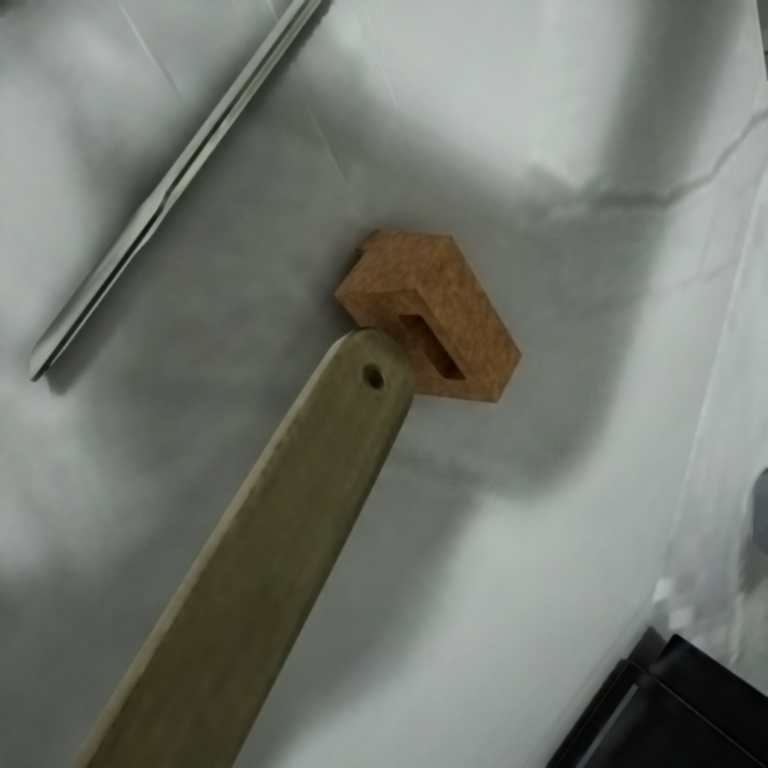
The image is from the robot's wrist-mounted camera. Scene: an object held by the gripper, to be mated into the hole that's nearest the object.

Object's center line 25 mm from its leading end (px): (358, 399)
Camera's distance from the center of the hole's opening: 16.5 cm
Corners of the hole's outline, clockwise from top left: (395, 315), (420, 314), (467, 380), (443, 378)
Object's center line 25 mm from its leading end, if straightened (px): (346, 409)

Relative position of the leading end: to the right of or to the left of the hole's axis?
Left

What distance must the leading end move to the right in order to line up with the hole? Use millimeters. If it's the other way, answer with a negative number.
12.1

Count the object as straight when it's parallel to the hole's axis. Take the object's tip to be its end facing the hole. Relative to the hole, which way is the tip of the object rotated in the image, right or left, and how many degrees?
Left, 4 degrees

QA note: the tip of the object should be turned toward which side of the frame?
Right
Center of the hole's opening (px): (432, 348)

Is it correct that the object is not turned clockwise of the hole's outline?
Yes

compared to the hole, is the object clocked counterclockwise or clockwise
counterclockwise
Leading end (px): (388, 346)

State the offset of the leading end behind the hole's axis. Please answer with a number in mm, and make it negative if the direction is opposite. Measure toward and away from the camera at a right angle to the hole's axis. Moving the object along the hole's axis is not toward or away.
4.0
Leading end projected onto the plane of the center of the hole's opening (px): (396, 333)

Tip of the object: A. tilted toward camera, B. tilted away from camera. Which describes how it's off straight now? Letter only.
B
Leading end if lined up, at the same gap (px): (424, 362)
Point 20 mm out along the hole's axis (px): (401, 399)
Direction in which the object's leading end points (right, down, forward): [0.34, -0.65, 0.68]
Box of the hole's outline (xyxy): [395, 314, 467, 380]
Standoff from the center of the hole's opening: 5.5 mm
